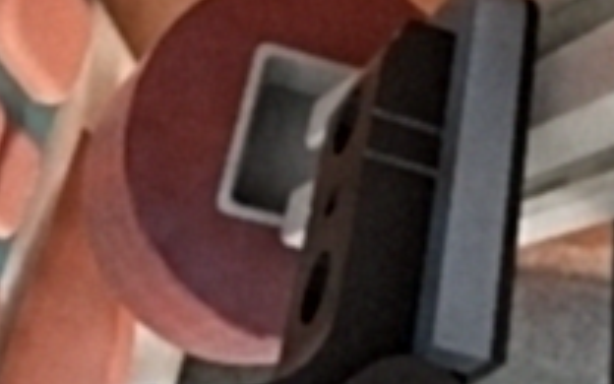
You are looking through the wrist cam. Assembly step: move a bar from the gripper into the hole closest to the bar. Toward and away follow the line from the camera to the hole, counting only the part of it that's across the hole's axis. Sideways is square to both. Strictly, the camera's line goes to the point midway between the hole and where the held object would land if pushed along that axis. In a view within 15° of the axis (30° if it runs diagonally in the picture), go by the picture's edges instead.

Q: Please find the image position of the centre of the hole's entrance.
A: (320, 145)

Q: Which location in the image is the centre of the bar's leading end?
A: (368, 186)

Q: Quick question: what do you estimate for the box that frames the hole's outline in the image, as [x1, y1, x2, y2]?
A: [227, 52, 405, 239]

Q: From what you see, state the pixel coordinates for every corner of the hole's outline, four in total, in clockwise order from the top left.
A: (266, 52), (405, 92), (376, 239), (227, 202)

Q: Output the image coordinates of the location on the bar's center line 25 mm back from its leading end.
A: (433, 155)

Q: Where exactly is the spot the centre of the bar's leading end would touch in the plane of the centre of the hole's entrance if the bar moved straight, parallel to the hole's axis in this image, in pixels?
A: (357, 191)

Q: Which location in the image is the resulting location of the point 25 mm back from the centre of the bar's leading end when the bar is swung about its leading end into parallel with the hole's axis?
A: (435, 151)

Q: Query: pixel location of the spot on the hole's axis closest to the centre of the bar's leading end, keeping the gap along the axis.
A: (330, 138)

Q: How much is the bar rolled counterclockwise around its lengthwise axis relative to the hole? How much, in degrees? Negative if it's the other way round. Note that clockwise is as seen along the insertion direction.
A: -1

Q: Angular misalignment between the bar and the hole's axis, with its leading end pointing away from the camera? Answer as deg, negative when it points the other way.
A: 1

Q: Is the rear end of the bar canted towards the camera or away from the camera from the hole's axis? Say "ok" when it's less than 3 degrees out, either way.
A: ok

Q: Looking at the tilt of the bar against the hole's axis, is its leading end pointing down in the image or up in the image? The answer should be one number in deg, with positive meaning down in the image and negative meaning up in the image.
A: -1
